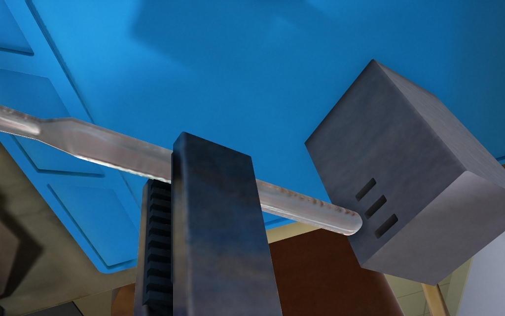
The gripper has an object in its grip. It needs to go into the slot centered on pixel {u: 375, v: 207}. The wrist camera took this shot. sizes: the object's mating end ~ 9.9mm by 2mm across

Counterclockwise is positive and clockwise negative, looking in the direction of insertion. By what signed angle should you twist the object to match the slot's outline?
-12.3°

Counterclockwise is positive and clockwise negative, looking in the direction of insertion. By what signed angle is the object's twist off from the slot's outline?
+12.3°

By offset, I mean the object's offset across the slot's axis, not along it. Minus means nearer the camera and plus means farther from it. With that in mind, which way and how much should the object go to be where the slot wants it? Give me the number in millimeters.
-2 mm

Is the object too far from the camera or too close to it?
Too far from the camera, by 2 mm.

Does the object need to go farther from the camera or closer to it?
Closer to the camera, by 2 mm.

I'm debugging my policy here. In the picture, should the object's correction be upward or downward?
Upward

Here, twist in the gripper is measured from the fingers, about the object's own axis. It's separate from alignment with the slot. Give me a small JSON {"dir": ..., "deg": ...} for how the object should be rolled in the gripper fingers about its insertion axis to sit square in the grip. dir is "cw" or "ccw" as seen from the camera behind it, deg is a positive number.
{"dir": "cw", "deg": 19.5}

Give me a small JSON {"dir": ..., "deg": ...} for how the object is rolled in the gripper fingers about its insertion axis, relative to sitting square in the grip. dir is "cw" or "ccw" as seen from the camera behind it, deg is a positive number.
{"dir": "ccw", "deg": 19.5}

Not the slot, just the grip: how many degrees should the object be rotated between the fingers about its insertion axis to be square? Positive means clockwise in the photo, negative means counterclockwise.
19.5°
